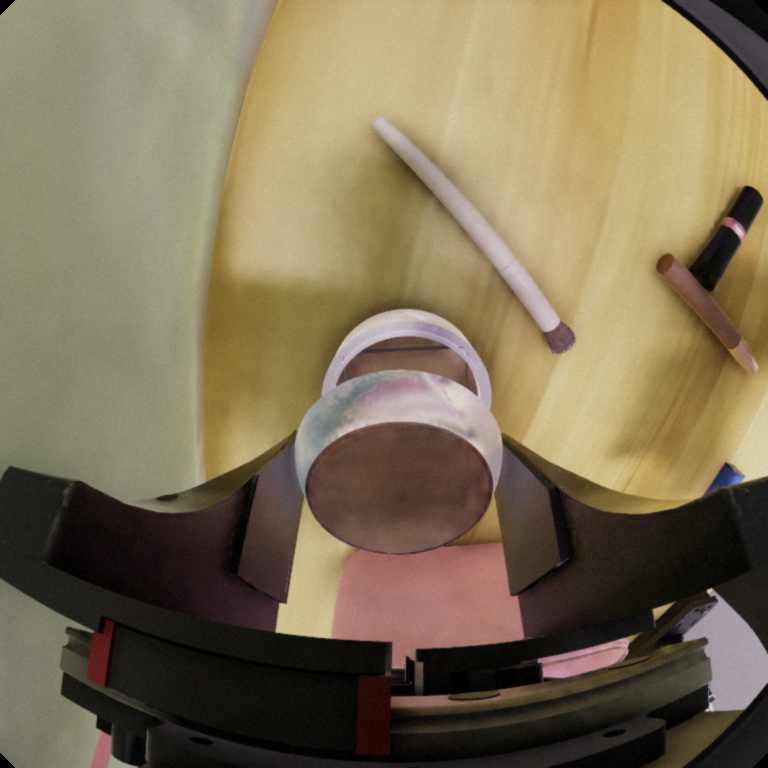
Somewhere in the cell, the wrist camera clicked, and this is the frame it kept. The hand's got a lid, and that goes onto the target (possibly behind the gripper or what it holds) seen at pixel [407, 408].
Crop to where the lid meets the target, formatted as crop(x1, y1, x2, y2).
crop(270, 260, 590, 580)
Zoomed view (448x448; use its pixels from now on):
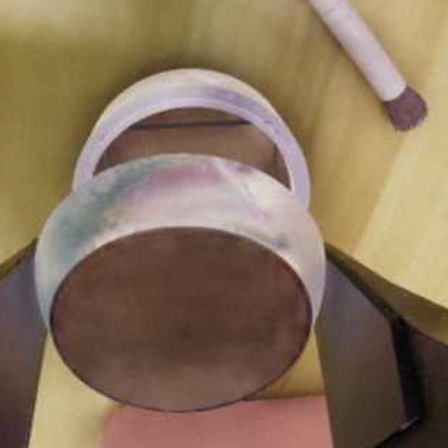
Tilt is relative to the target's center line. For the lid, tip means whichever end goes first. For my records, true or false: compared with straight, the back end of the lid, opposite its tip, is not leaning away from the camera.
False
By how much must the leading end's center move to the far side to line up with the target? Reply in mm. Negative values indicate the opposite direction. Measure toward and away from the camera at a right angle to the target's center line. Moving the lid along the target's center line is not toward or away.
-5
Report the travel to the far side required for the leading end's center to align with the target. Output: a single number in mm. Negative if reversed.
-5
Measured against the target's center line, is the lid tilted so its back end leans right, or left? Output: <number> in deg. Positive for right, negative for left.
0
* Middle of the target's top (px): (192, 207)
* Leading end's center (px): (180, 287)
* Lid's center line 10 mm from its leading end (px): (180, 314)
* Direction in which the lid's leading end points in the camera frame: [0.02, -0.47, 0.88]
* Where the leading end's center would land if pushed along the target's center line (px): (179, 222)
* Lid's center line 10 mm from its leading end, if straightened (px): (180, 312)
